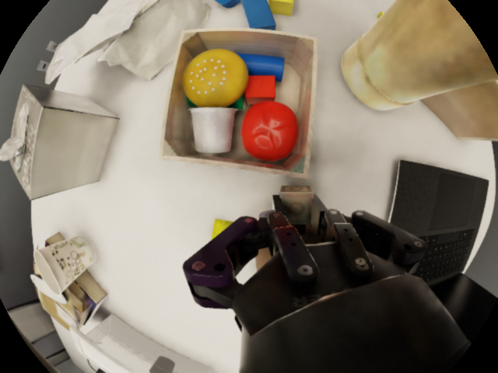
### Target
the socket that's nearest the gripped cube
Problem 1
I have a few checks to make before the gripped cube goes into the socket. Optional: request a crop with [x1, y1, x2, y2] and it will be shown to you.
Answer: [250, 170, 350, 270]
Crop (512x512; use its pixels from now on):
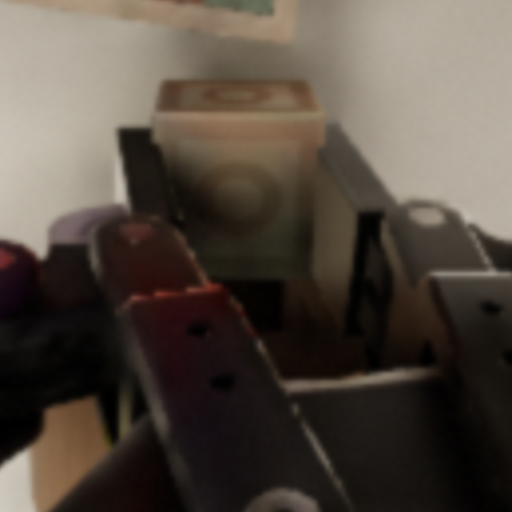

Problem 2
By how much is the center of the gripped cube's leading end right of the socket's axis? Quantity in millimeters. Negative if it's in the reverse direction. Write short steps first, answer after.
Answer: Leading end at (233, 249), socket at (218, 298)
Gap along the axis ≈ 6.4 mm
Pushed straight in, it lands at (232, 281)
Its miss has a component of 13.4 px right
Scale that way ≈ 5.4 px/mm
Offset = 13.4 / 5.4 = 2.5 mm
Answer: +2.5

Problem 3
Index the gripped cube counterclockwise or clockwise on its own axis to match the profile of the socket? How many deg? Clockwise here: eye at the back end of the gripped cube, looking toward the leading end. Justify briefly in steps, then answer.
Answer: Across its leading end, its midline runs from (156, 248) to (311, 249)
Matched to the socket, that would run from (156, 251) to (309, 246)
So it's rolled about 7° clockwise
Answer: Counterclockwise, 7°

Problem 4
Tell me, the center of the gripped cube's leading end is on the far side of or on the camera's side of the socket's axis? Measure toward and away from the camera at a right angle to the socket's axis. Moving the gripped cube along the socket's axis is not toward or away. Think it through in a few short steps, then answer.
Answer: Leading end at (233, 249), socket at (218, 298)
Gap along the axis ≈ 6.4 mm
Pushed straight in, it lands at (232, 281)
Its miss has a component of 16.9 px away from the camera
Scale that way ≈ 2.11 px/mm
Offset = 16.9 / 2.11 = 8.0 mm
Answer: Far side

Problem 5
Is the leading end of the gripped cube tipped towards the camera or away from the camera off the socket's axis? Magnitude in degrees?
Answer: Away, 1°

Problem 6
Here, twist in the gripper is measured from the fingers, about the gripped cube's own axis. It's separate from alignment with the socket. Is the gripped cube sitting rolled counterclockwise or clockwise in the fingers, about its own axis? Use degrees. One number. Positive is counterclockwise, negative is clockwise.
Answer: -9

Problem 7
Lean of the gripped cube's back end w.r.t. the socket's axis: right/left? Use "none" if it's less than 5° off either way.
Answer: none

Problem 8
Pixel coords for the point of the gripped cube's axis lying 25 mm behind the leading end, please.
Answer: (236, 117)

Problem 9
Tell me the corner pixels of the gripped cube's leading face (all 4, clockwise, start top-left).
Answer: (160, 222), (304, 223), (318, 280), (151, 279)

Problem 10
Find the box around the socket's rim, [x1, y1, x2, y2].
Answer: [132, 264, 317, 337]
